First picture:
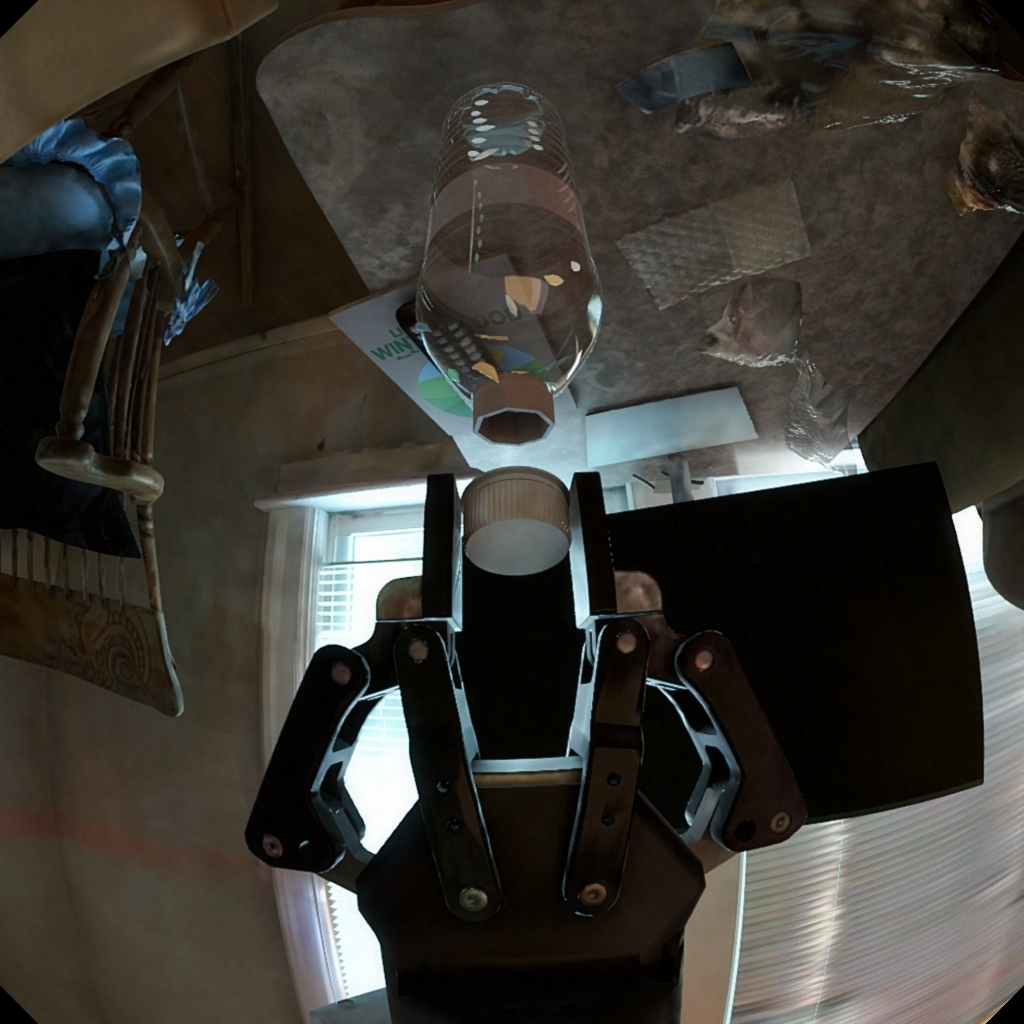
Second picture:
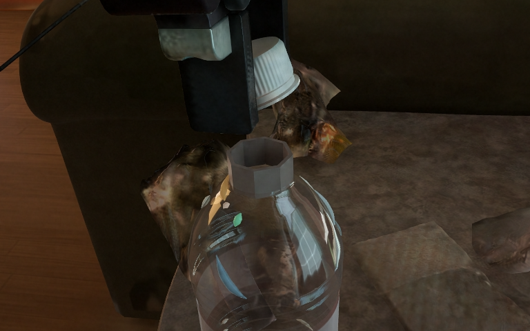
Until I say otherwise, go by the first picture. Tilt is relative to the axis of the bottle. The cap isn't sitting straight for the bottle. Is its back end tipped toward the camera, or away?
Toward
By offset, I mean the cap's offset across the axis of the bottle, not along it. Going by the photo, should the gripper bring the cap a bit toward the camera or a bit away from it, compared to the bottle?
A bit toward the camera, 0.6 mm.
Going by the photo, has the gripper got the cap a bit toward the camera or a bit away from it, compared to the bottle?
A bit away from the camera, 0.6 mm.
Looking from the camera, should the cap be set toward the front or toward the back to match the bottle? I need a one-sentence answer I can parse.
It should be set toward the front.
